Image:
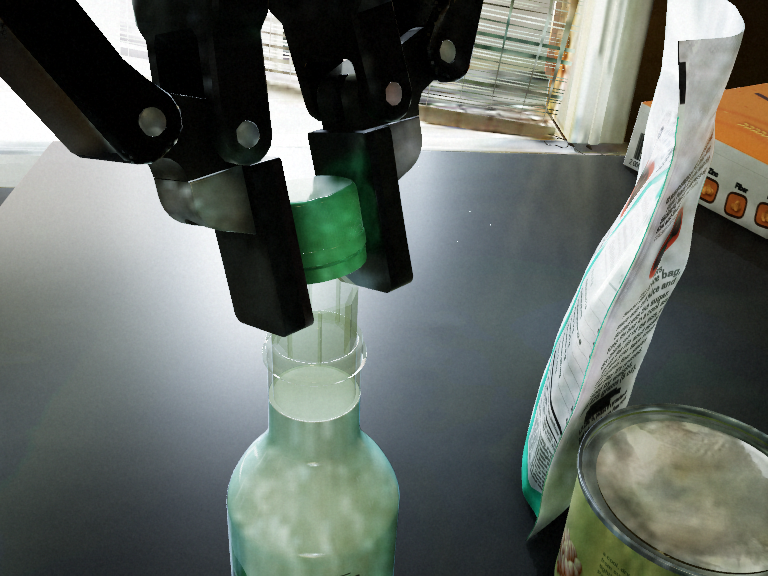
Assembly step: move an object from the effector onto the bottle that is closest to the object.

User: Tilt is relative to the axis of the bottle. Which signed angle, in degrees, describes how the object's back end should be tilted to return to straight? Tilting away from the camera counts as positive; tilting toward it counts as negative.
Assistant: -10.9°
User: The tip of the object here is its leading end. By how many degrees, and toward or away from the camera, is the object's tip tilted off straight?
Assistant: 10.9 degrees, toward the camera.
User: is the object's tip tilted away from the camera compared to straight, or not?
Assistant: no
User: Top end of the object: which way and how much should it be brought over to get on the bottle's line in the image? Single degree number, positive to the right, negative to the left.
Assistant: 9.6°
